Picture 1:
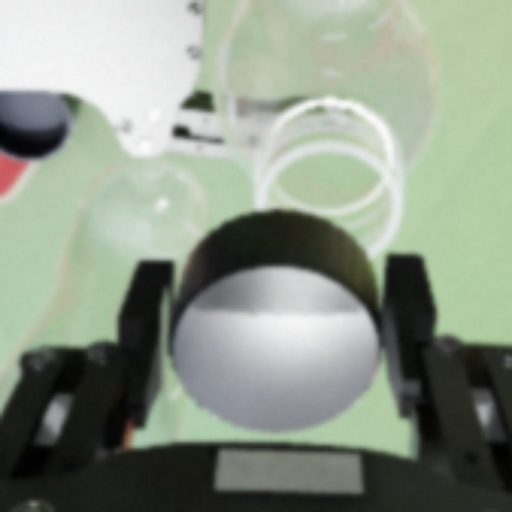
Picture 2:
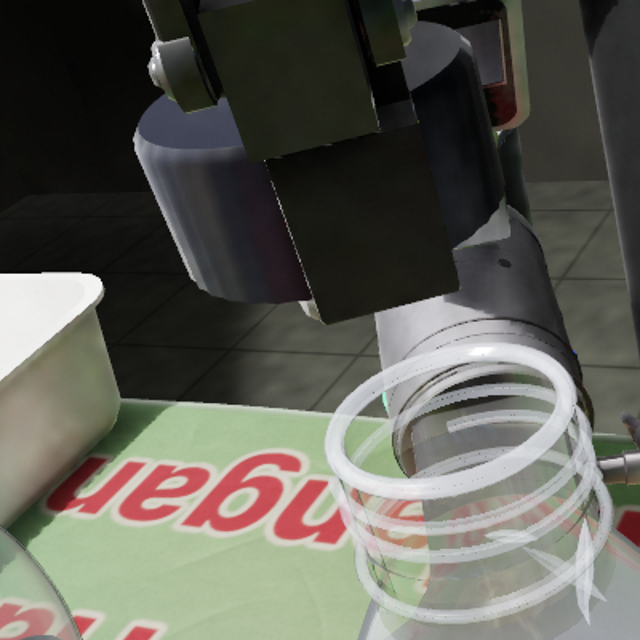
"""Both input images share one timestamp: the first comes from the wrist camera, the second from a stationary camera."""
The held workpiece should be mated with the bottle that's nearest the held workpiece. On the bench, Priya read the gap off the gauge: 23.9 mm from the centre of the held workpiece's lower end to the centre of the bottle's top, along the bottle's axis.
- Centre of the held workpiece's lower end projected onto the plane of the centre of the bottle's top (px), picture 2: [398, 380]
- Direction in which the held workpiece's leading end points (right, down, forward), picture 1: [-0.03, -0.37, 0.93]
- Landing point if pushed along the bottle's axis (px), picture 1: [282, 230]
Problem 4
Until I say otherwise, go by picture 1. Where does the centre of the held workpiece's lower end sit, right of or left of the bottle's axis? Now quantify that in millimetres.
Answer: Left, 10.3 mm
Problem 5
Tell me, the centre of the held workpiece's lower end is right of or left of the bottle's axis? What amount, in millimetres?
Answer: Left, 10.3 mm
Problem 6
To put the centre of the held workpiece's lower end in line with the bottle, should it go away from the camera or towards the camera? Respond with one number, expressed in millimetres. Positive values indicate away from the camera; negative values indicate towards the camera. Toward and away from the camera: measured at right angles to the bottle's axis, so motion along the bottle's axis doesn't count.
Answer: -5.4
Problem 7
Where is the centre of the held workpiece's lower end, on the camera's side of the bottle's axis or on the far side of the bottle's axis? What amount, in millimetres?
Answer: Far side, 5.4 mm
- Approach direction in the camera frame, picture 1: [-0.02, -0.36, 0.93]
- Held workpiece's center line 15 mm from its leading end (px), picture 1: [276, 343]
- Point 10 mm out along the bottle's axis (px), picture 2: [428, 341]
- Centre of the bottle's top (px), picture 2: [447, 407]
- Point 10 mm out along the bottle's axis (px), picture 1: [329, 234]
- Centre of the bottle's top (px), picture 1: [329, 210]
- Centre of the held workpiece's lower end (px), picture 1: [279, 294]
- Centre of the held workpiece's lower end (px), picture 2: [347, 220]
